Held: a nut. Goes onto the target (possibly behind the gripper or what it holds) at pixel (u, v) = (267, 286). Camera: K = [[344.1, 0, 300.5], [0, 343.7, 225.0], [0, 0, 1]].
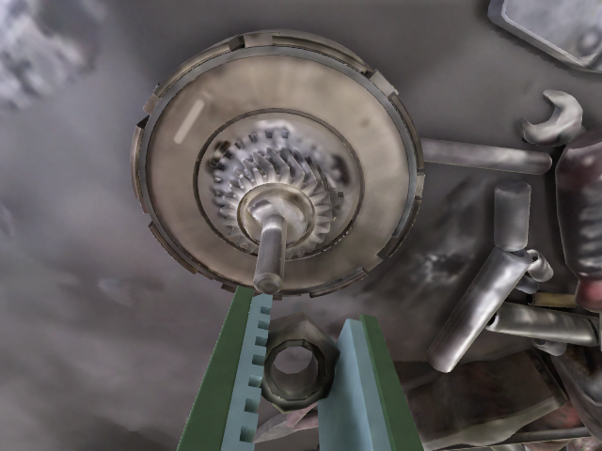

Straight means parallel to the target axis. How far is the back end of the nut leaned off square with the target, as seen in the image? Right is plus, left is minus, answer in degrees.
4°
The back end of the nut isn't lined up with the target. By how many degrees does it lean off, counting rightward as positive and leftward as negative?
+4°
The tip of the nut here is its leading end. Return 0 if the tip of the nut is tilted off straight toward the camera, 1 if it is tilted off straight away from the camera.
1
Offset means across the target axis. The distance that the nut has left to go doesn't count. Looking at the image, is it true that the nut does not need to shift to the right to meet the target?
Yes
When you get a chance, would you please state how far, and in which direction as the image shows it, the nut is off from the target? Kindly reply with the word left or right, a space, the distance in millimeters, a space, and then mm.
right 7.4 mm
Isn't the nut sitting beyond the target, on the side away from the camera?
No
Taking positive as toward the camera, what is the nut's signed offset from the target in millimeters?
+8.6 mm
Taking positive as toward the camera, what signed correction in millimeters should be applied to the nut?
-8.6 mm
